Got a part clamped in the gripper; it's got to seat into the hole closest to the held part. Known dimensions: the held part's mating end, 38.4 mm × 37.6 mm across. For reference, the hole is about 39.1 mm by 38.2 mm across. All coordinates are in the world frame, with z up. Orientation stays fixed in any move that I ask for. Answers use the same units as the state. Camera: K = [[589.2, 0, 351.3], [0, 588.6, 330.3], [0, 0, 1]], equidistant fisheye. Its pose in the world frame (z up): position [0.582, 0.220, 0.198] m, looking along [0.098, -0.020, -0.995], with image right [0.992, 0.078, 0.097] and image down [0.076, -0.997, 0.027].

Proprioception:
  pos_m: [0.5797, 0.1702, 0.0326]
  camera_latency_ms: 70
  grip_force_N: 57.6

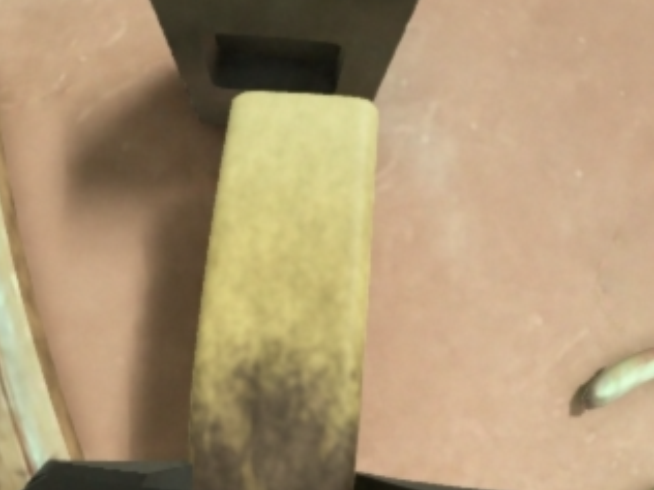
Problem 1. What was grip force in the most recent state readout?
57.6 N
